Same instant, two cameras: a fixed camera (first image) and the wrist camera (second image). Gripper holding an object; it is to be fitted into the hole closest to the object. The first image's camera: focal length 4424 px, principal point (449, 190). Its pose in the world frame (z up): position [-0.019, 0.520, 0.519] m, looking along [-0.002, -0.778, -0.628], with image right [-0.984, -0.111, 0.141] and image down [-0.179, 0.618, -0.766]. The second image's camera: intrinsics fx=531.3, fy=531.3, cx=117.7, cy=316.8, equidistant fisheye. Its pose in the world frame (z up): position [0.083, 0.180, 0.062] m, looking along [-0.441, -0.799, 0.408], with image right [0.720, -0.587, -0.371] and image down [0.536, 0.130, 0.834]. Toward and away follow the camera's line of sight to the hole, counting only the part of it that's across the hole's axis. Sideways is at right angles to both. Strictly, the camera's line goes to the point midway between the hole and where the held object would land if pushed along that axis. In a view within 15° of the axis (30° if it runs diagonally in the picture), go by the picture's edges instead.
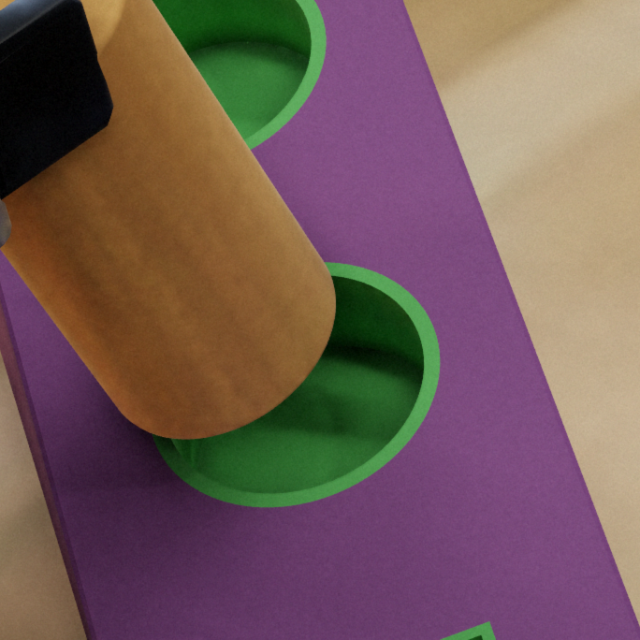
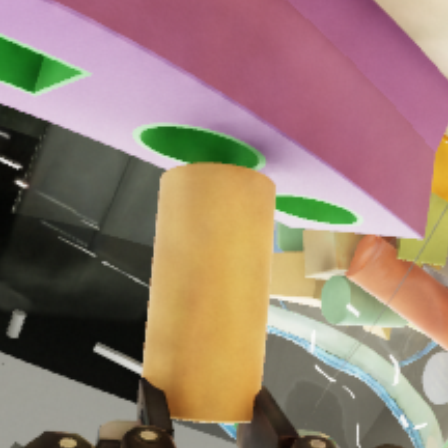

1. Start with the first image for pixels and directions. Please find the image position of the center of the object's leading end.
(222, 337)

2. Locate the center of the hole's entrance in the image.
(293, 382)

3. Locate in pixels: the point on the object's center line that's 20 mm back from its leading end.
(166, 258)

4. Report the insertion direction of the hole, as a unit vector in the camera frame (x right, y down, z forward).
[0.23, 0.62, 0.75]

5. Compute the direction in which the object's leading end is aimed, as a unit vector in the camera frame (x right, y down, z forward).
[0.38, 0.61, 0.70]

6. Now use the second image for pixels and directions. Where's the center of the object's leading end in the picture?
(218, 181)

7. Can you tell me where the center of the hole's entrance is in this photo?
(199, 149)

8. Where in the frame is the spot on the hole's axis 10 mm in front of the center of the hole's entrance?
(193, 177)

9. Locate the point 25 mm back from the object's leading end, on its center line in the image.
(213, 255)

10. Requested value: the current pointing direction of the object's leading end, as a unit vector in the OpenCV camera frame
[0.09, -1.00, 0.03]

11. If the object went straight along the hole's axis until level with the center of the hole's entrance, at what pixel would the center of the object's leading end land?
(224, 153)

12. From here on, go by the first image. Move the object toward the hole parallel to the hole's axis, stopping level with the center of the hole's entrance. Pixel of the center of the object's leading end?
(240, 376)

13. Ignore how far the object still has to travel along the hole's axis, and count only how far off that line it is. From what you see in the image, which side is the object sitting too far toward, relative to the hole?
The left

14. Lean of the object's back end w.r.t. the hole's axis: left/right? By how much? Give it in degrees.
8.0° left

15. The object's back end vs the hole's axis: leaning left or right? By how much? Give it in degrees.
8.0° left

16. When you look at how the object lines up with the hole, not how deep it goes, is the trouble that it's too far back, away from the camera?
Yes

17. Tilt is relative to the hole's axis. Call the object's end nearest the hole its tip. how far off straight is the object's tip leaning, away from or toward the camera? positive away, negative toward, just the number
-3.9°

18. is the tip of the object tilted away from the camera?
no
